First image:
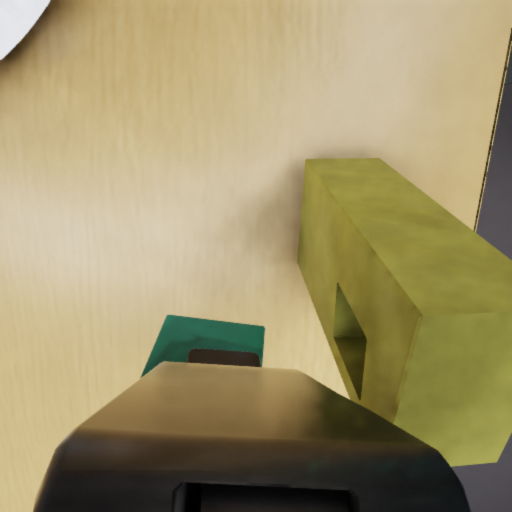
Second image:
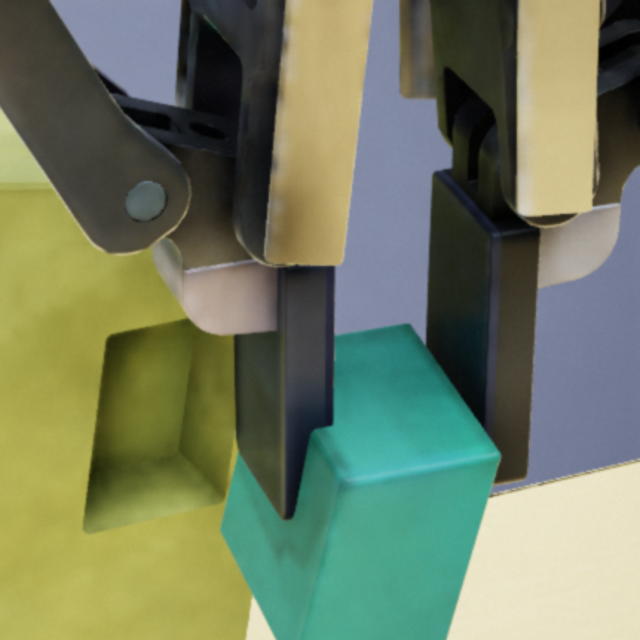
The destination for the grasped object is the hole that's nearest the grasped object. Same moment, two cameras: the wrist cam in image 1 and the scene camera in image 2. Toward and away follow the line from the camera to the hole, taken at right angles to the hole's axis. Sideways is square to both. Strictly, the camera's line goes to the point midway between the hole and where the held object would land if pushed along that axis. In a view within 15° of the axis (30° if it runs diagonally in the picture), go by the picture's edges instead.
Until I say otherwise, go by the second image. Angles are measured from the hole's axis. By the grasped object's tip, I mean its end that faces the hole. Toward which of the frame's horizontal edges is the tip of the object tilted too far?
Toward the top edge
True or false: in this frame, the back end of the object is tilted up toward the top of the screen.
False
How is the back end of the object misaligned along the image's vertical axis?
Tilted down
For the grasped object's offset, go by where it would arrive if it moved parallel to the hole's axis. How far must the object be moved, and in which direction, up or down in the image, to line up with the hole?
14 mm down
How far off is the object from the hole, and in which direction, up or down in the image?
14 mm up
